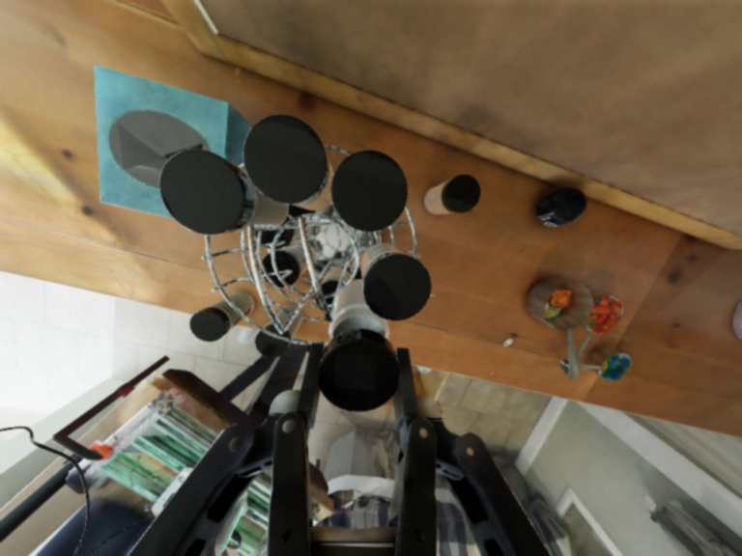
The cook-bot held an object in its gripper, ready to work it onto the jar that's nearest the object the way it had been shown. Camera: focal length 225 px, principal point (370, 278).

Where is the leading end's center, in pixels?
(359, 363)
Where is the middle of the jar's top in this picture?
(359, 342)
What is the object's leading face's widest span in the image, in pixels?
76 px
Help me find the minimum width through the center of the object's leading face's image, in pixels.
67 px
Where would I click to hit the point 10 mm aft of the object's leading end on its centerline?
(359, 374)
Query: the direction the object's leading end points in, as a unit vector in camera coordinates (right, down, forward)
[-0.05, -0.22, 0.97]
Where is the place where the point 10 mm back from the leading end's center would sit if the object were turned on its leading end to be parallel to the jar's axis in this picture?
(359, 374)
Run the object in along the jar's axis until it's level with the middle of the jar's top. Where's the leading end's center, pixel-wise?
(359, 344)
